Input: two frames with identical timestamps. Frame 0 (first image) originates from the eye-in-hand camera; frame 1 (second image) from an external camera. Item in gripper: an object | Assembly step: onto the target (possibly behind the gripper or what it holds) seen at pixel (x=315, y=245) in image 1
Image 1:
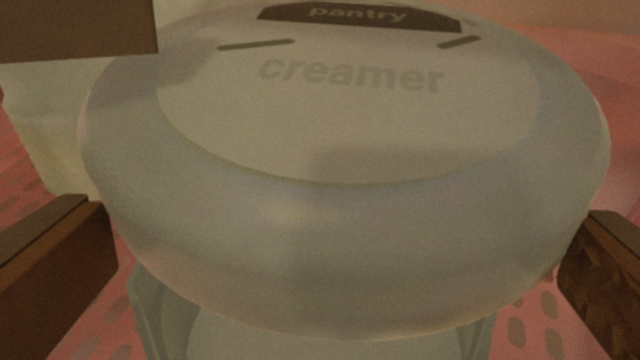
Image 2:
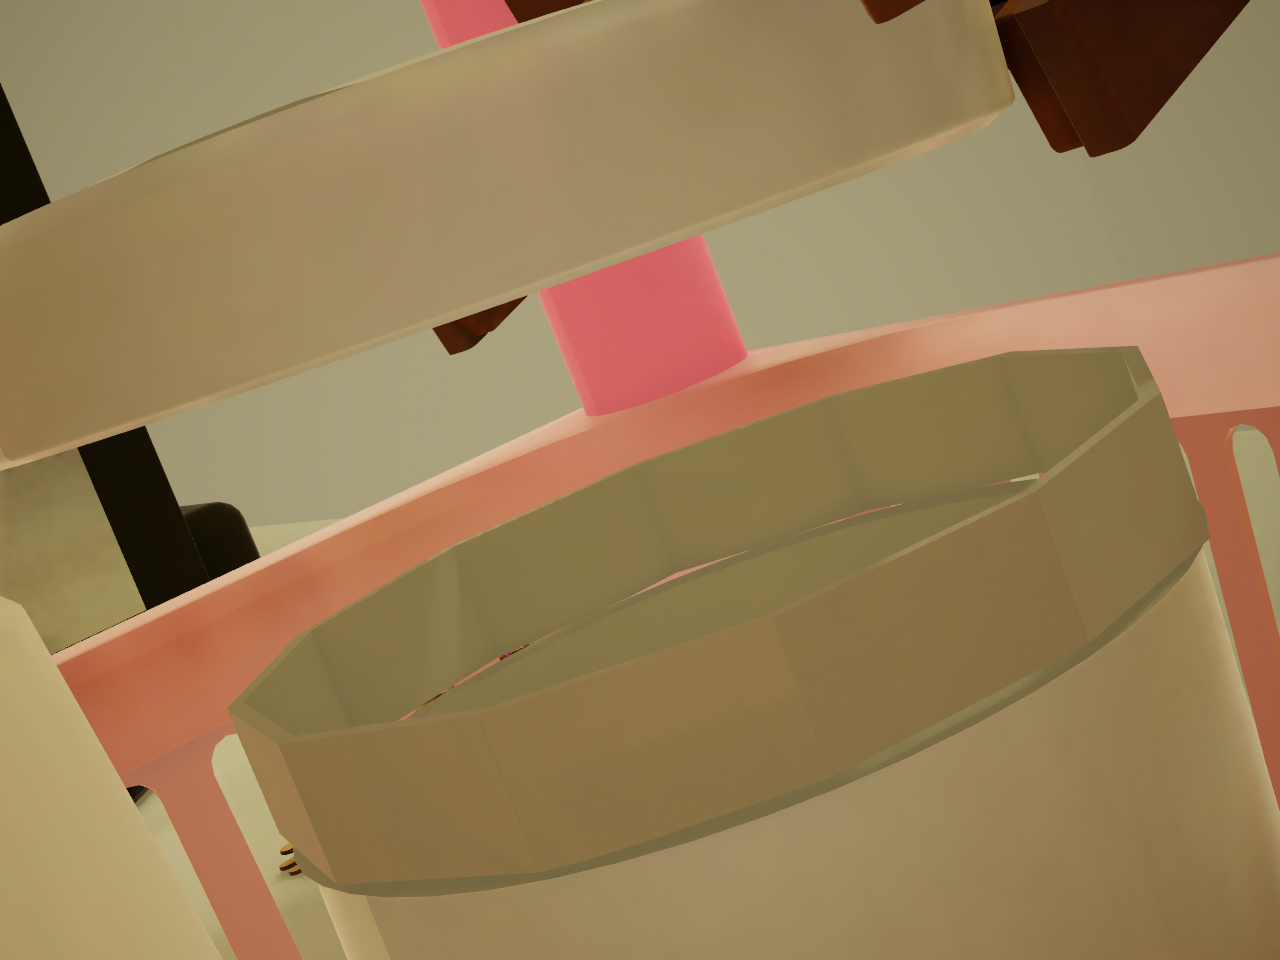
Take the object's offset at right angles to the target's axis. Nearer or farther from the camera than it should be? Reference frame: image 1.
farther
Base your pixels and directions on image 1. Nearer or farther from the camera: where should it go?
nearer
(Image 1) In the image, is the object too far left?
No
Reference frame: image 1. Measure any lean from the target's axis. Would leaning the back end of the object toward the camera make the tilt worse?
Yes
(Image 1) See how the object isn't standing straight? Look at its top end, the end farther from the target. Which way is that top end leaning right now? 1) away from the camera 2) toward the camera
2
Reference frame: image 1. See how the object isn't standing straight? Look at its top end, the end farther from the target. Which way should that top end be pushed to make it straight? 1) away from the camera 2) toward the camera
1
